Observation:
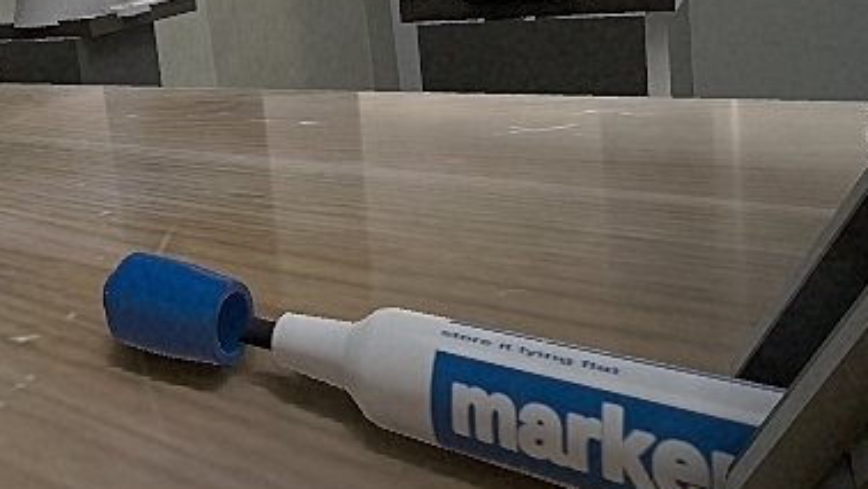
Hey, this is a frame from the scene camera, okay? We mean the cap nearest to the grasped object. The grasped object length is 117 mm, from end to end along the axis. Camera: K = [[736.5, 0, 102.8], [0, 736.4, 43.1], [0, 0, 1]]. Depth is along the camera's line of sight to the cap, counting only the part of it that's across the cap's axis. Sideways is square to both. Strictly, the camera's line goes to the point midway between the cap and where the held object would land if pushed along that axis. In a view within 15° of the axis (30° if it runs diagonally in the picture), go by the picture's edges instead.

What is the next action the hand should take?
It's lined up and straight, so guide it straight in.
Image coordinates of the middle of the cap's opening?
(233, 322)
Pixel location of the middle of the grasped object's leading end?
(239, 332)
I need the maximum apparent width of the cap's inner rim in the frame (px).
61 px
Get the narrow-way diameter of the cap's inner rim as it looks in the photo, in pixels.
29 px
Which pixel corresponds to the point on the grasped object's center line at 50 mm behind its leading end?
(554, 417)
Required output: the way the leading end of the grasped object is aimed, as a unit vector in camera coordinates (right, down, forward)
[-0.75, 0.02, 0.66]
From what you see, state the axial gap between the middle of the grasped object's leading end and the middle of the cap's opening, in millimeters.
0.8 mm
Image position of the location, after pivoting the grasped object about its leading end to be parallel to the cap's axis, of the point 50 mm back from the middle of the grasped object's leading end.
(554, 416)
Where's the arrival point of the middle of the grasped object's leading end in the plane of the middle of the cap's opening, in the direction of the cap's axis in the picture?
(235, 331)
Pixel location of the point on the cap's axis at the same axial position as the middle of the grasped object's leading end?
(237, 323)
